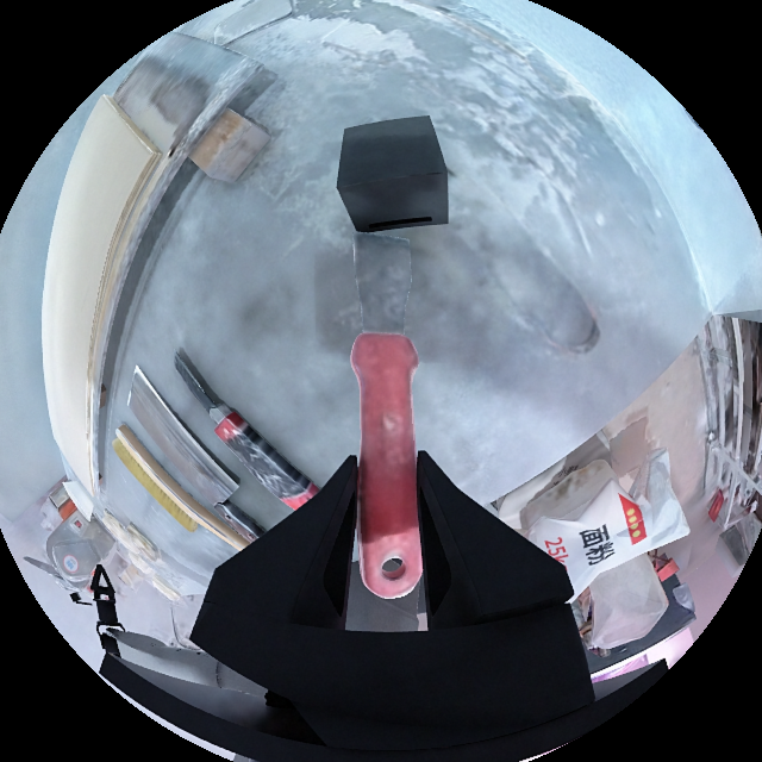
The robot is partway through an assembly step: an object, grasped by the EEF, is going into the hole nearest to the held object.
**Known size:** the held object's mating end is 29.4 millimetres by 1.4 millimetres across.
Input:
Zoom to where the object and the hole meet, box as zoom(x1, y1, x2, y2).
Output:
zoom(240, 200, 500, 460)
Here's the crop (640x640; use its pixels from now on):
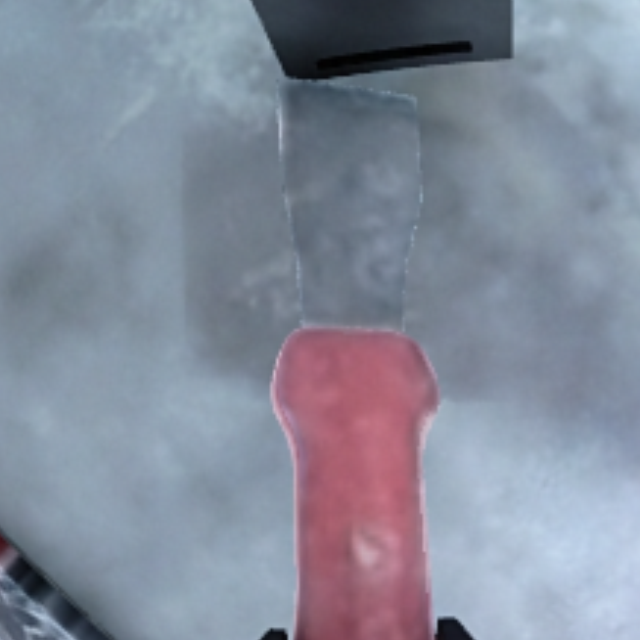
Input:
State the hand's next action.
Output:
Tilt the object's tail end 3° nearer to the camera, pivoting on its leading end. Roll it 26° anticlockwise, as seen from its tail end. Move the object 9 mm to the right and 6 mm nearer to the camera. Then guide it straight in.
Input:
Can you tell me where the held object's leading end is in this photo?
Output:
(347, 85)
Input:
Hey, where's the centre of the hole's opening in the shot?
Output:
(393, 54)
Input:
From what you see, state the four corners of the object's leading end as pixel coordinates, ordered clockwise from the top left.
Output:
(278, 76), (415, 94), (413, 97), (277, 79)
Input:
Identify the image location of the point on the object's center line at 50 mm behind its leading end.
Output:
(357, 311)
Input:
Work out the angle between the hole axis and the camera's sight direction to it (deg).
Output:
47°
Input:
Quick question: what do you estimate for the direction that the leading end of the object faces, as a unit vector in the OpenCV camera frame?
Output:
[-0.03, -0.99, 0.15]
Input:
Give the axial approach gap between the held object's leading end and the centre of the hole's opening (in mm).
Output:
3 mm
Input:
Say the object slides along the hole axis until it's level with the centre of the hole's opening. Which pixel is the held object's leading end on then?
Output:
(347, 75)
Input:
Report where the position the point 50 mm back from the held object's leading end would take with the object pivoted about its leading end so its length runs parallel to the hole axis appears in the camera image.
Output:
(353, 306)
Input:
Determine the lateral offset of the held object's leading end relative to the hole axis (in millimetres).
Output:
11 mm
